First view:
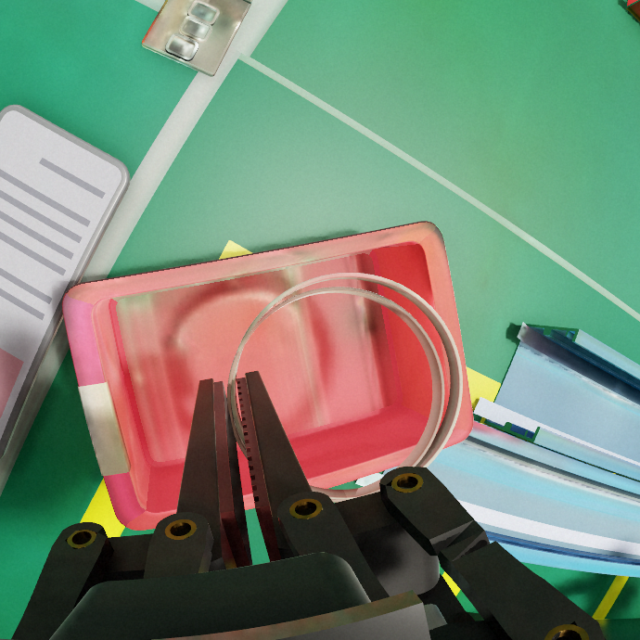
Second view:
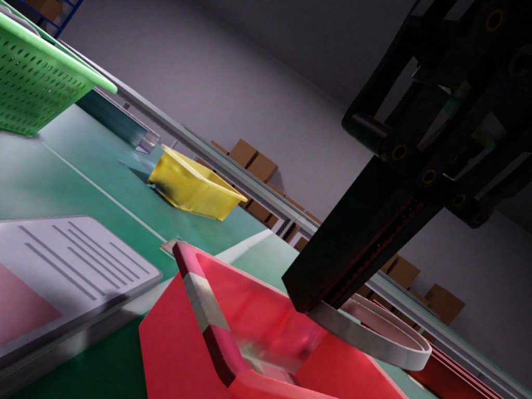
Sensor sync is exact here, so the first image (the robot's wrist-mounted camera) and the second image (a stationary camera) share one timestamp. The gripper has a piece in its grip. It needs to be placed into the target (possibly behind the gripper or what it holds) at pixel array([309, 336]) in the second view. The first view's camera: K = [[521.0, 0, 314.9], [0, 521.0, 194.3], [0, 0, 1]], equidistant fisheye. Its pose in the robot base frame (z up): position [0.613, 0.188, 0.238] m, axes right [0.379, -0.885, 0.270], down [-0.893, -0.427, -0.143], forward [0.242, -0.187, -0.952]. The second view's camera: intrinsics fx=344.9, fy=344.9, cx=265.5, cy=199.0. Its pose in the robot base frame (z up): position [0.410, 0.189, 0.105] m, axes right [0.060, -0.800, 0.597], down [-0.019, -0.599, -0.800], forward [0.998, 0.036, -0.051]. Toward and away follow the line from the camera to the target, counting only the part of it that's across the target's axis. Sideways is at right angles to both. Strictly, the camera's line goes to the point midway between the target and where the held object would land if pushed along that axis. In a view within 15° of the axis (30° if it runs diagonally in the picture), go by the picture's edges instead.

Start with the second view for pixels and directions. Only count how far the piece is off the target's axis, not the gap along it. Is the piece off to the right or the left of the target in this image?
The right
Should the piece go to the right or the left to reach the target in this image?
The left
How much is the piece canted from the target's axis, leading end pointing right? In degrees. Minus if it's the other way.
+10.7
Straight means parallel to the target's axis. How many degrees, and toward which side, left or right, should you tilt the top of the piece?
10.7 degrees, right
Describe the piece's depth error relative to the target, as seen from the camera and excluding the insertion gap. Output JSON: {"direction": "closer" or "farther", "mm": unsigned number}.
{"direction": "farther", "mm": 8}
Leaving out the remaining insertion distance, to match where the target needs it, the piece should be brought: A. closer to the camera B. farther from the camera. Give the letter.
A
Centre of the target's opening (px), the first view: (286, 380)
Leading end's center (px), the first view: (337, 391)
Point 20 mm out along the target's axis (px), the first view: (299, 391)
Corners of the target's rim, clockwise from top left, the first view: (87, 300), (422, 237), (455, 430), (142, 516)
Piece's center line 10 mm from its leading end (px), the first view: (342, 394)
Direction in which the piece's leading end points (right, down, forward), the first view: [-0.12, 0.26, 0.96]
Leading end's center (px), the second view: (347, 327)
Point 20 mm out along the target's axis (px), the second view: (332, 307)
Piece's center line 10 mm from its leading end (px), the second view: (355, 310)
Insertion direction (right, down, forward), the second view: [-0.60, 0.80, 0.05]
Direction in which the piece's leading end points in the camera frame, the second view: [-0.44, 0.90, 0.00]
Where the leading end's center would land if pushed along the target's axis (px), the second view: (329, 349)
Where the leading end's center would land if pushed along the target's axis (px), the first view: (324, 382)
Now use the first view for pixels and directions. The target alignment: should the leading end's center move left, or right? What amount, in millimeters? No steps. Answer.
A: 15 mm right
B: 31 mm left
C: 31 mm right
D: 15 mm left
D
